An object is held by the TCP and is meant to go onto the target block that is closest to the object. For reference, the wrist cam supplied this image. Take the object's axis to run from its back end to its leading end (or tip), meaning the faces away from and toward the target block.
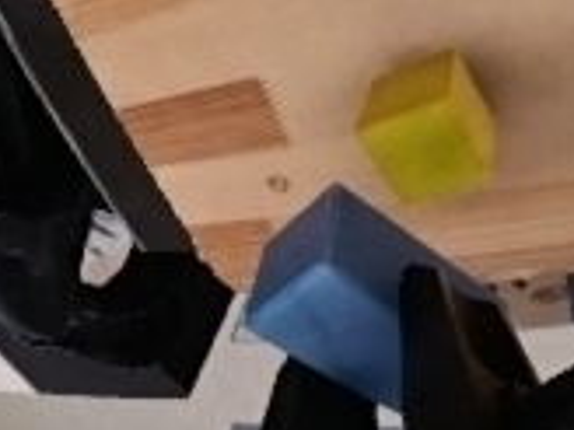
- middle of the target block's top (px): [423, 157]
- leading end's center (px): [390, 275]
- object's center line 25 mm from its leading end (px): [386, 351]
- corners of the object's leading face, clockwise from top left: [261, 243], [336, 176], [510, 301], [432, 351]
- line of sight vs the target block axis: 39°
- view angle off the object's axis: 45°
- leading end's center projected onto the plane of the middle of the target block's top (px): [409, 192]
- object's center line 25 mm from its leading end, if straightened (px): [371, 354]
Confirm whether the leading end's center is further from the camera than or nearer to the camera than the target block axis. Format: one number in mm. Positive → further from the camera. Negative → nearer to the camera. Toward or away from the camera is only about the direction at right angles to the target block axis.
13.7
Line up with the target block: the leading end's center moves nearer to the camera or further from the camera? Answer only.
nearer
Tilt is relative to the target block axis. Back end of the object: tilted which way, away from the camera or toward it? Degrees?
Toward the camera, 5°
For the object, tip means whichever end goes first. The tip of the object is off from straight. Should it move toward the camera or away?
toward
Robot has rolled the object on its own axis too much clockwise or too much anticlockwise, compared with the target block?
anticlockwise
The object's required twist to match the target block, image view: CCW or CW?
CW
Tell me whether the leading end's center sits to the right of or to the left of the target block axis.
left
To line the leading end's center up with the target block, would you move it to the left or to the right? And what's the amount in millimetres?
right, 1.9 mm
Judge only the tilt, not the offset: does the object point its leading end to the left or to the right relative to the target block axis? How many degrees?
left, 7°
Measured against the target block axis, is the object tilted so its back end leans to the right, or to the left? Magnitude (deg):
right, 7°
